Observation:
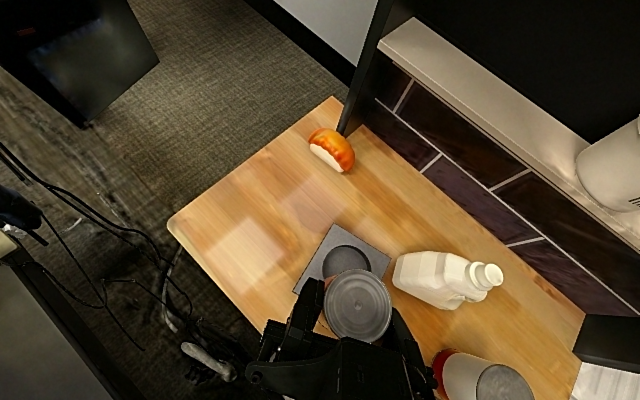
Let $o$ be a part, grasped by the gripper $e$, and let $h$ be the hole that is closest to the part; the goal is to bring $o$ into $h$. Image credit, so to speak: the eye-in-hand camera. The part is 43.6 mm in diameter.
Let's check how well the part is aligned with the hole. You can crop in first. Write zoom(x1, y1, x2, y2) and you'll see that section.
zoom(220, 190, 430, 400)
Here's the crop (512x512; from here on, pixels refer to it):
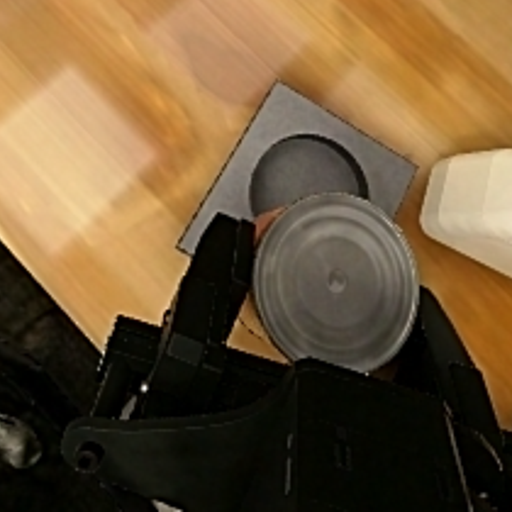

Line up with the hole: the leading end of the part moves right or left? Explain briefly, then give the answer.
Leading end at x=287, y=274, hole at x=310, y=195
Gap along the axis ≈ 12.2 mm
Pushed straight in, it lands at x=280, y=273
Its miss has a component of 32.2 px left
Scale that way ≈ 2.62 px/mm
Offset = 32.2 / 2.62 = 12.3 mm
Answer: right

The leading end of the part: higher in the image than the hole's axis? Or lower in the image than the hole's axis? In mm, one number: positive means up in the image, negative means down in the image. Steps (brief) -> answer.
Leading end at x=287, y=274, hole at x=310, y=195
Gap along the axis ≈ 12.2 mm
Pushed straight in, it lands at x=280, y=273
Its miss has a component of 78.8 px down in the image
Scale that way ≈ 2.83 px/mm
Offset = 78.8 / 2.83 = 27.8 mm
Answer: -27.8

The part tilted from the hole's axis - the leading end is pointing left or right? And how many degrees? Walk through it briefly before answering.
Leading end at x=287, y=274
50 mm back along its center line: x=326, y=279
If it were straight, that would be at x=325, y=280
The difference has a component of 1.4 px right
At about 3.62 px/mm, that's 1.4 / 3.62 = 0.4 mm
Its rear end leans asin(0.4 / 50) = 0° that way
Answer: 0°

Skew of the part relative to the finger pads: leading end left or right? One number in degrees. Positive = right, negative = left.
-1
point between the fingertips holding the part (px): x=310, y=281
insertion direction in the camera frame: [-0.14, 0.36, 0.92]
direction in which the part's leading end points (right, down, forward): [-0.15, 0.36, 0.92]
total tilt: 1°
